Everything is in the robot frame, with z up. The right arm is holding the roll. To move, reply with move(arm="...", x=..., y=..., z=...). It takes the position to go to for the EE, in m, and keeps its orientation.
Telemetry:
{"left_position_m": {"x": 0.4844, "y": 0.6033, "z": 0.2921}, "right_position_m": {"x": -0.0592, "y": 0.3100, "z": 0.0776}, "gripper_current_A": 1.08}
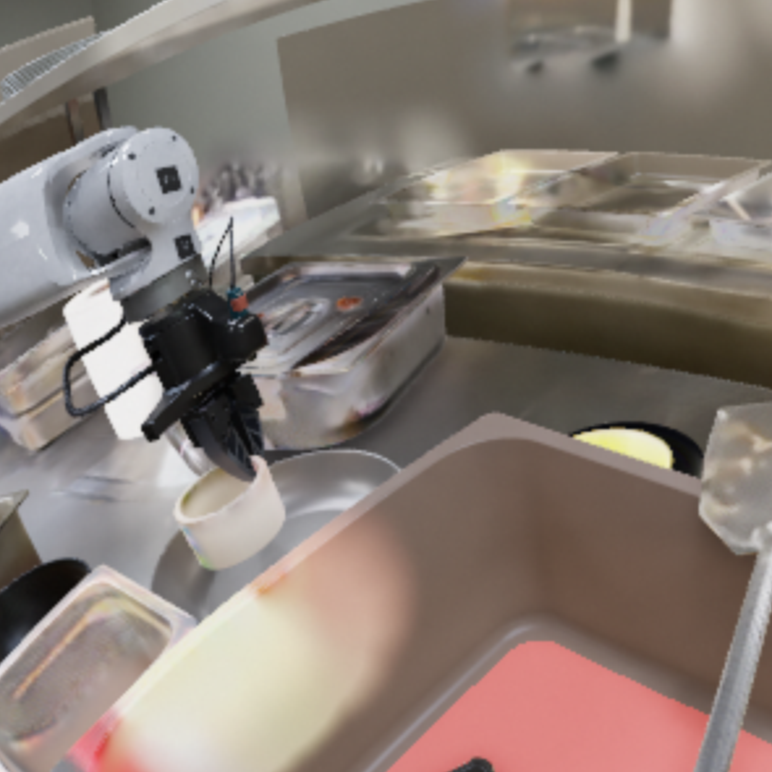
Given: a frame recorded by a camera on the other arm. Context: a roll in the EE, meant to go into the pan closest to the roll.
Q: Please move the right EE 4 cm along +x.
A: move(arm="right", x=-0.0192, y=0.3100, z=0.0776)
